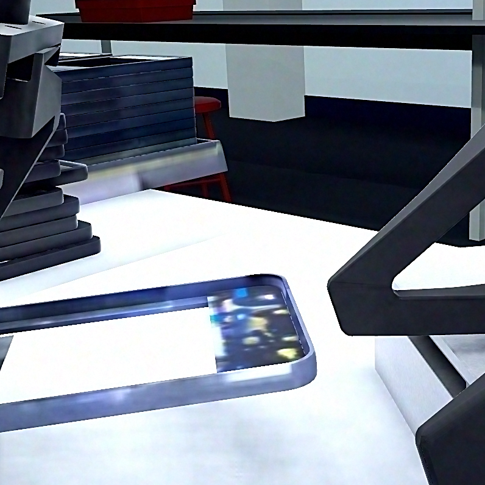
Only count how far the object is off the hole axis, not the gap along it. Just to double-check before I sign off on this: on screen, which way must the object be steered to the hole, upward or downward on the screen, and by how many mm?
Downward, 8.7 mm
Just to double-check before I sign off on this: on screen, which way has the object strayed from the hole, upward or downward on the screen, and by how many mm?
Upward, 8.7 mm
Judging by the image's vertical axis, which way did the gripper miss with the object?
Up
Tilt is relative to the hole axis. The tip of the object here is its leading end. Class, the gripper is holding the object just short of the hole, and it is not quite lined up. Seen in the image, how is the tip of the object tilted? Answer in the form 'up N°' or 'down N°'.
up 3°
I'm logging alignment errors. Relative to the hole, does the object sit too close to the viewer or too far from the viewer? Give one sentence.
It sits too far from the viewer.
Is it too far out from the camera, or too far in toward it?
Too far out from the camera, 8.5 mm.
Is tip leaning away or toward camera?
toward
